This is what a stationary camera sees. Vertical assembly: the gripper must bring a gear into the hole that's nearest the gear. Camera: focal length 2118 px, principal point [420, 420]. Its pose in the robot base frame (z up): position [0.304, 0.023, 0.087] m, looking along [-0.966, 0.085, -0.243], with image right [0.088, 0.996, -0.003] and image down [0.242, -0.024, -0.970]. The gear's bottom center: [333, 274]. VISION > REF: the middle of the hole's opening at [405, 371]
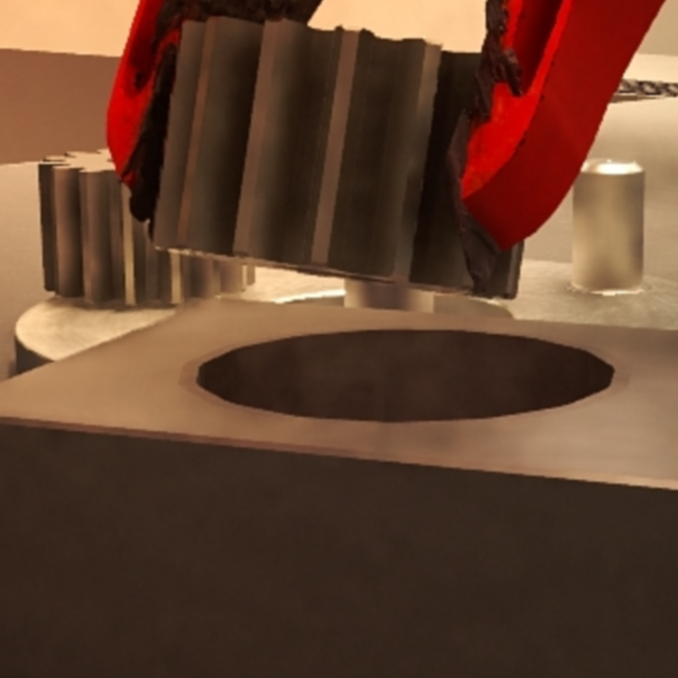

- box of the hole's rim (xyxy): [197, 329, 612, 421]
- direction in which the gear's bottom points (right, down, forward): [-0.14, 0.99, 0.04]
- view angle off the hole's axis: 77 deg
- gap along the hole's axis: 9.8 mm
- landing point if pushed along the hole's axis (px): [334, 357]
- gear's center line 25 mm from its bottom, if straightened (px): [330, 54]

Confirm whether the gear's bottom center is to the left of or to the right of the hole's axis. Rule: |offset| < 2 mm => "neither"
left

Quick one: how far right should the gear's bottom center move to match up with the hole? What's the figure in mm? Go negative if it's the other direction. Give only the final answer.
8.1

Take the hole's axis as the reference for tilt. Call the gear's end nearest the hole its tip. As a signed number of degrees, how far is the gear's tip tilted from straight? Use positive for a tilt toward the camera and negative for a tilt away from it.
+12°

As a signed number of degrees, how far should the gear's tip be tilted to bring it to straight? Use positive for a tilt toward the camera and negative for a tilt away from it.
-12°

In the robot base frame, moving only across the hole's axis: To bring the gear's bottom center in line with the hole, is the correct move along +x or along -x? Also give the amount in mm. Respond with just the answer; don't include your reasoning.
+x, 7.9 mm

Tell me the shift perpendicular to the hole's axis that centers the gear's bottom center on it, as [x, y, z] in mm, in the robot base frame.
[7.9, 7.6, 0.0]

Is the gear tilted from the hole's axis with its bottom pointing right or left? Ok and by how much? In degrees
left, 9 deg

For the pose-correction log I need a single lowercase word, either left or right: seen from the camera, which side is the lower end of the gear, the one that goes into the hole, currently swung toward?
left

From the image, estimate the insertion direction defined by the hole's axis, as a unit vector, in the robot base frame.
[0.00, 0.00, -1.00]

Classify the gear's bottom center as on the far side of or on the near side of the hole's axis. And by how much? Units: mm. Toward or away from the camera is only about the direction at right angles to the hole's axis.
far side, 7.4 mm

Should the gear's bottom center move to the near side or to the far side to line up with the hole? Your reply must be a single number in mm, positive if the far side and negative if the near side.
-7.4
